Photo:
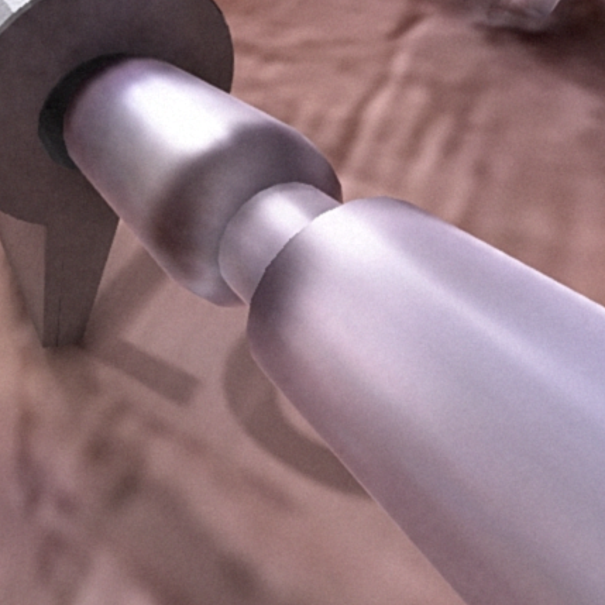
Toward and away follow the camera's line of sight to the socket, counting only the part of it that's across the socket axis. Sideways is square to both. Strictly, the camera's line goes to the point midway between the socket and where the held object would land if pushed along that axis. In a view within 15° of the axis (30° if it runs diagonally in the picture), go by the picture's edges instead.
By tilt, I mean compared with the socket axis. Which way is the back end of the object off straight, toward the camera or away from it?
Toward the camera, by 14°.
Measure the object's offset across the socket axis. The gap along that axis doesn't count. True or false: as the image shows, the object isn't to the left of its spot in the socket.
True
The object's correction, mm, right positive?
-2.0 mm
